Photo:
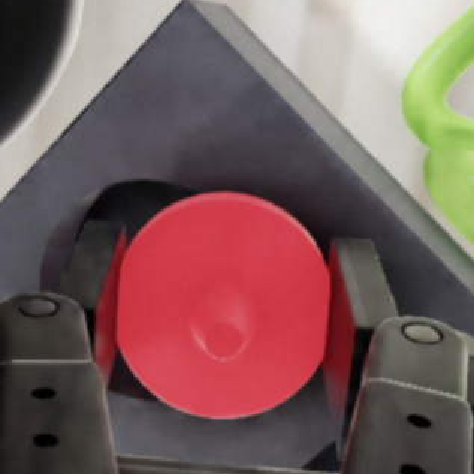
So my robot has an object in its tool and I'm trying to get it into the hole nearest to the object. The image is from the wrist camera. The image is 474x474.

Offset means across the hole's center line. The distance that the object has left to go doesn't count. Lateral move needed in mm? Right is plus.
-15 mm

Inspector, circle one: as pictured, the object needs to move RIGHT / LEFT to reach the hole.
Left

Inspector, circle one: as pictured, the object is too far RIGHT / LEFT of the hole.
Right

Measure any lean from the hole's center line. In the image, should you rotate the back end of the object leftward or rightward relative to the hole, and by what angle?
Leftward, 10°

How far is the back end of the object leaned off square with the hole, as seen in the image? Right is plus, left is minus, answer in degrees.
10°

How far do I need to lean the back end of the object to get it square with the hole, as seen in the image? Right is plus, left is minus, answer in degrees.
-10°

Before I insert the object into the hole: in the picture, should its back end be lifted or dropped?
Dropped

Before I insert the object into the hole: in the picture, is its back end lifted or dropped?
Lifted
